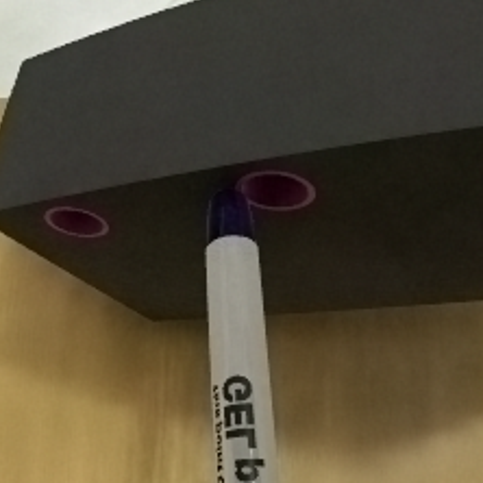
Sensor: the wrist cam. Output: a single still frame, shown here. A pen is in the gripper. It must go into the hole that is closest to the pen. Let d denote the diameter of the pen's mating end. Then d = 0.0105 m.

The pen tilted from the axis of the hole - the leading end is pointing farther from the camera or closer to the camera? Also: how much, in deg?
Farther, 11.0 degrees
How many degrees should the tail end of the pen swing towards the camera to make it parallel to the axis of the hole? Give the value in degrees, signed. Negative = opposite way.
-11.0
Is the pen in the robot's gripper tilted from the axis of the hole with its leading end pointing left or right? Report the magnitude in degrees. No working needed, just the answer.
Left, 8.6 degrees
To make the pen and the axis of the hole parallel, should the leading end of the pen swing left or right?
Right
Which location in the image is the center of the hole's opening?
(275, 191)
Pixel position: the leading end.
(228, 195)
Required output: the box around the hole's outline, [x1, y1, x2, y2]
[241, 174, 308, 207]
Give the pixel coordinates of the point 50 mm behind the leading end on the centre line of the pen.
(241, 421)
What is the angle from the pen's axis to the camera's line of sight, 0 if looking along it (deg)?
50.8 degrees
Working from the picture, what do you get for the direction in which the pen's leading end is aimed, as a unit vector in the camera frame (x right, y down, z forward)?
[-0.07, -0.84, 0.54]
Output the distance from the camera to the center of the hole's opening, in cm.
13.8 cm
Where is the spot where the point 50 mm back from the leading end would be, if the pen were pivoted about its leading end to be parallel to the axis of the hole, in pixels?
(199, 431)
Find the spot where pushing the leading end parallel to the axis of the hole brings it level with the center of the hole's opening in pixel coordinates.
(229, 187)
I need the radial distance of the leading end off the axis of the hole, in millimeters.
9.8 mm
